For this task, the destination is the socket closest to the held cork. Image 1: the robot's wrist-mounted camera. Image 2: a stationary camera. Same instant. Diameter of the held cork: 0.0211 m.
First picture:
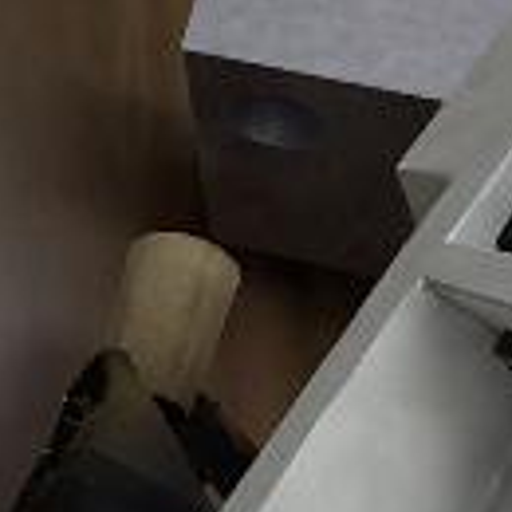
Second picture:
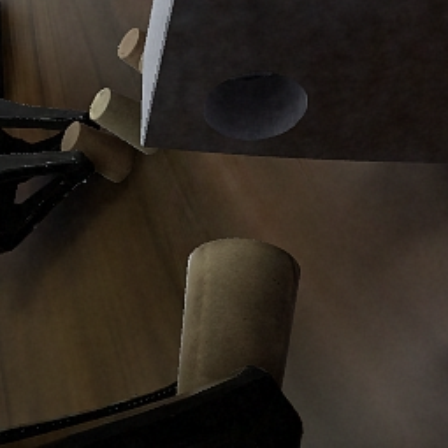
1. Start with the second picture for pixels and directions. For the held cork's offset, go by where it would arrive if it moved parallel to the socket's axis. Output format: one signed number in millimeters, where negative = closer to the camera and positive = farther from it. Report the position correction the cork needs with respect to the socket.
-7
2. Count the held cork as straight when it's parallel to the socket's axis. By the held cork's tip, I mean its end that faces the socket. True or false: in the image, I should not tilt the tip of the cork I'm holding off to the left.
False
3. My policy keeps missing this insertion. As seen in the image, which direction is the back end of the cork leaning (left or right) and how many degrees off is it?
Left, 10.2 degrees
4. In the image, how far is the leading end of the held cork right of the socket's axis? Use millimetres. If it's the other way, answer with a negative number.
-6
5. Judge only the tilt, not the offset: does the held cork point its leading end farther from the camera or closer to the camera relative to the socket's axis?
Farther
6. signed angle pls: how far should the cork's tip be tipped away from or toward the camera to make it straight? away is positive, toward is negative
-5.6°
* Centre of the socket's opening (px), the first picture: (273, 121)
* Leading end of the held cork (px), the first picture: (184, 263)
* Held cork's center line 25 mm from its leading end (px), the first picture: (150, 382)
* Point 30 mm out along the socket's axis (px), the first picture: (234, 261)
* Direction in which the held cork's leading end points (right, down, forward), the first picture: [0.25, -0.84, 0.48]
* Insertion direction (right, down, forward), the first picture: [0.27, -0.92, 0.30]
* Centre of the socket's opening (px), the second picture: (255, 108)
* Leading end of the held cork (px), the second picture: (244, 268)
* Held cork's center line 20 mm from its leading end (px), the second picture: (232, 361)
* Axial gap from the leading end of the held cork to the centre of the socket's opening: 34 mm
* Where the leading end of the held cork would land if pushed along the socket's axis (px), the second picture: (230, 131)
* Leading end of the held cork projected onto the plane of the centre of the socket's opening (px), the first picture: (230, 104)
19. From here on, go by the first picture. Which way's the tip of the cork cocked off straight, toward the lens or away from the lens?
Away
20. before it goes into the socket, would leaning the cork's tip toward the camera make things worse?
no
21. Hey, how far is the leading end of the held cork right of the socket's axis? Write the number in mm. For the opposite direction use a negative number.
-9
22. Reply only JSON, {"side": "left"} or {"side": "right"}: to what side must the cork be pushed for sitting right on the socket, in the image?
{"side": "right"}
